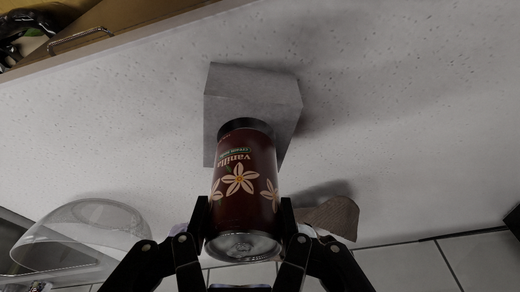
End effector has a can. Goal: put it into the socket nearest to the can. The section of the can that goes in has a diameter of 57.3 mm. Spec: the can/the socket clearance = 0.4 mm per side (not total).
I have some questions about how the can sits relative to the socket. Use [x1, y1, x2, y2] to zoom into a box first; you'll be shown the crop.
[170, 60, 390, 280]
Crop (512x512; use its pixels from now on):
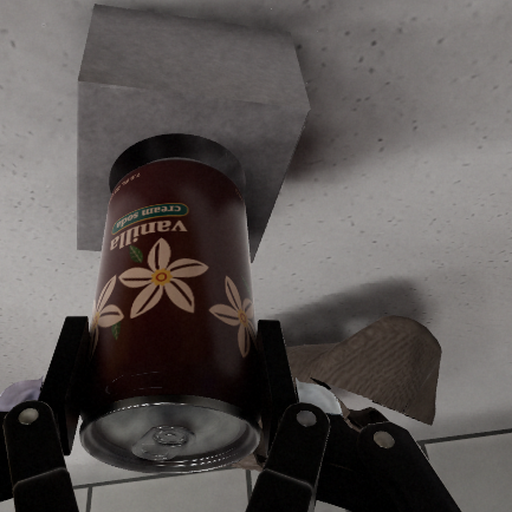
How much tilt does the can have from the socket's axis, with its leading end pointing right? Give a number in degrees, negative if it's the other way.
+1
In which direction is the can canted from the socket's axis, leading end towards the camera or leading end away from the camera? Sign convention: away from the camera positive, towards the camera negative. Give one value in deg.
+1
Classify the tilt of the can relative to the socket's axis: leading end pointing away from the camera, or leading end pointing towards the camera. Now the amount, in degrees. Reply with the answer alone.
away, 1 deg
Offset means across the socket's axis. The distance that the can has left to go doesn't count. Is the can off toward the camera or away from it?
away
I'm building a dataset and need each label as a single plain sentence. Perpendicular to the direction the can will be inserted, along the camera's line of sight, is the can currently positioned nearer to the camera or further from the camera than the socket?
It is positioned further from the camera.
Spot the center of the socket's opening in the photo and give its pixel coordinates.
[177, 186]
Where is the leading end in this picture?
[177, 197]
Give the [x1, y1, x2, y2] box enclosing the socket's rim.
[109, 133, 245, 229]
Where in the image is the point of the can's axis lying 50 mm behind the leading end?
[174, 292]
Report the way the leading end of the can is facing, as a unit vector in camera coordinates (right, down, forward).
[-0.02, -0.71, 0.70]
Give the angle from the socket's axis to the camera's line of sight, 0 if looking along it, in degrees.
45 deg
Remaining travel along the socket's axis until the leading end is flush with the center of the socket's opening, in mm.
2.3 mm
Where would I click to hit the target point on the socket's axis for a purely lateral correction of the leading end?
[177, 189]
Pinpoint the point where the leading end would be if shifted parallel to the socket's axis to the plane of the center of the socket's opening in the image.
[177, 193]
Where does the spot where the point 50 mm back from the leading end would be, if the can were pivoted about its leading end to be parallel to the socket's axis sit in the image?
[177, 294]
